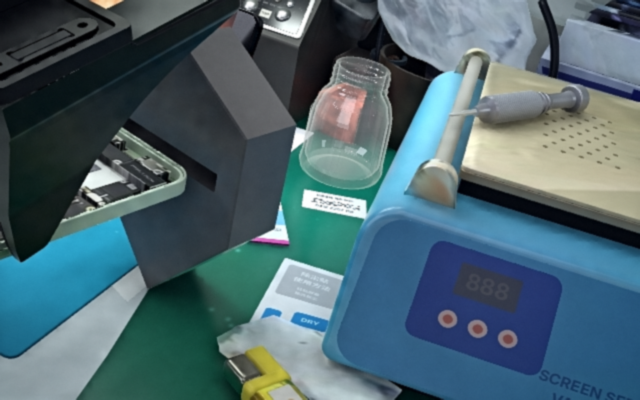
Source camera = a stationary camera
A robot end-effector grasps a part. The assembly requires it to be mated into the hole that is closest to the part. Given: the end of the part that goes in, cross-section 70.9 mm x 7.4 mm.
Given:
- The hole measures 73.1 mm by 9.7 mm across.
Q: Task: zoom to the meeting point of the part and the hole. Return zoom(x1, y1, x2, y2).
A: zoom(90, 60, 290, 260)
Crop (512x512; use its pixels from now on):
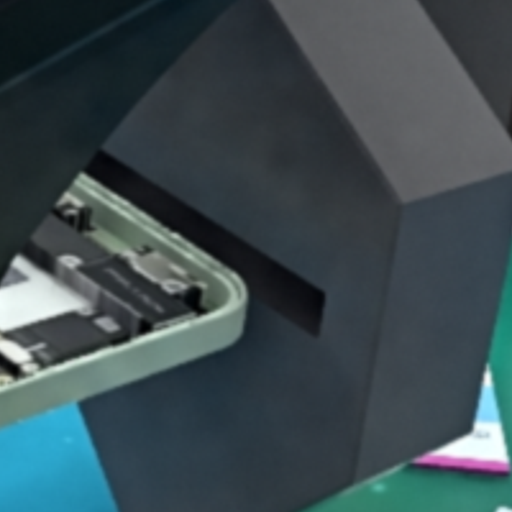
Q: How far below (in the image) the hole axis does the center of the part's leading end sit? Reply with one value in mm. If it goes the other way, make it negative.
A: -2.5
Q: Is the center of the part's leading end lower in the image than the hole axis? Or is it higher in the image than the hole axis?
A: higher
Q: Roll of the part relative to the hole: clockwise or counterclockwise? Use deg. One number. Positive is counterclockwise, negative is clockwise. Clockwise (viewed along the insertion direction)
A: -1
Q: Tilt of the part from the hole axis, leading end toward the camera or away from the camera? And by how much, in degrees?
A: away, 1 degree
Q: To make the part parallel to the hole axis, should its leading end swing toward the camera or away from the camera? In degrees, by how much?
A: toward, 1 degree
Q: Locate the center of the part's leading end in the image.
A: (141, 228)
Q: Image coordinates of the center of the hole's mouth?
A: (188, 229)
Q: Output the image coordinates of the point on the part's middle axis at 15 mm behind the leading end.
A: (75, 247)
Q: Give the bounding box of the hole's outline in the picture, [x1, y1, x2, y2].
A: [64, 127, 326, 339]
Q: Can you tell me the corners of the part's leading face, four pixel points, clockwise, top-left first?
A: (41, 143), (253, 282), (247, 318), (38, 178)
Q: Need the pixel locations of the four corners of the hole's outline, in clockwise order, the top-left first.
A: (67, 127), (326, 293), (318, 339), (64, 172)
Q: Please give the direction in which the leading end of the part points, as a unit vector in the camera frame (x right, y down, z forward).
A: [0.61, -0.27, 0.74]
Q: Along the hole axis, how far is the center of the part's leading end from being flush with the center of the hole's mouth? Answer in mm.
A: 10.2 mm
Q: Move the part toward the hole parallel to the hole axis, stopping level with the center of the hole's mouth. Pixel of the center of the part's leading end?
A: (184, 216)
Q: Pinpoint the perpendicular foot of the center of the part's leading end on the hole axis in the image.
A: (144, 241)
